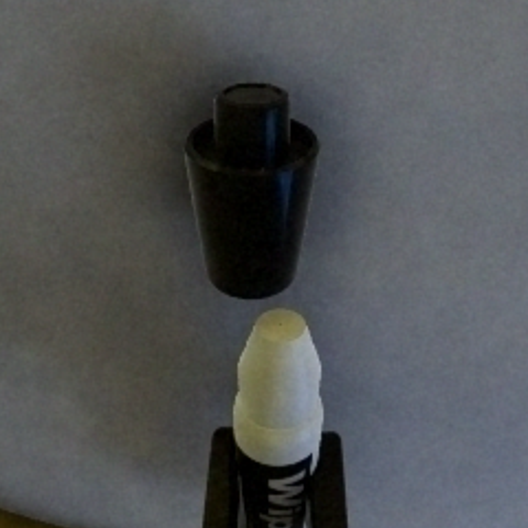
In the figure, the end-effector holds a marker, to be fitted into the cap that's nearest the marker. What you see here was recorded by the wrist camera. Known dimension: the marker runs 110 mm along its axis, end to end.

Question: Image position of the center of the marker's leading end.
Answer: (280, 324)
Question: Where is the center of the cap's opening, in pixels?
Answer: (251, 267)
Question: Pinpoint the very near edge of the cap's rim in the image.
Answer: (249, 298)
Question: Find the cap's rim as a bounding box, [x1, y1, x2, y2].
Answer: [207, 239, 295, 298]
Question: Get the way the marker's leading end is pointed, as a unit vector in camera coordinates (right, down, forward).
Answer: [0.01, -0.84, -0.54]
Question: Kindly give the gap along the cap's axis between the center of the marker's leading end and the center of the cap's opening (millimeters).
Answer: 5.0 mm
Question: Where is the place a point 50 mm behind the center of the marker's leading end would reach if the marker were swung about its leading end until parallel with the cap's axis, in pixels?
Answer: (271, 466)
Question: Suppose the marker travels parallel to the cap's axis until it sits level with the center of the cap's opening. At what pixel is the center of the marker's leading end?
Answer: (282, 302)
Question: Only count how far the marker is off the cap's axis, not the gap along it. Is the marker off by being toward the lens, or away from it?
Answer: Toward the lens, 8.1 mm.
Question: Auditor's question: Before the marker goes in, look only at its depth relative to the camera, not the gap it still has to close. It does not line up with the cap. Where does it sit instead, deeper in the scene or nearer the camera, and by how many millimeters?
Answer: Nearer the camera, 8.1 mm
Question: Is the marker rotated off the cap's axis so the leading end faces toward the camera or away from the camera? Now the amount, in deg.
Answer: Away, 5°
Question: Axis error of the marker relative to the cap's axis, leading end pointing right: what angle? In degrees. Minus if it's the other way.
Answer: -1
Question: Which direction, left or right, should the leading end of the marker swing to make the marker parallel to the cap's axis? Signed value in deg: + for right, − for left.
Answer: 1
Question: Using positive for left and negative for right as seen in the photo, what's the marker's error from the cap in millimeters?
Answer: -5.1 mm
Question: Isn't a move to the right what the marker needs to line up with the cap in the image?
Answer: No
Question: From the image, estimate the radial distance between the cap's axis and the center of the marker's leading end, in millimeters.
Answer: 9.6 mm
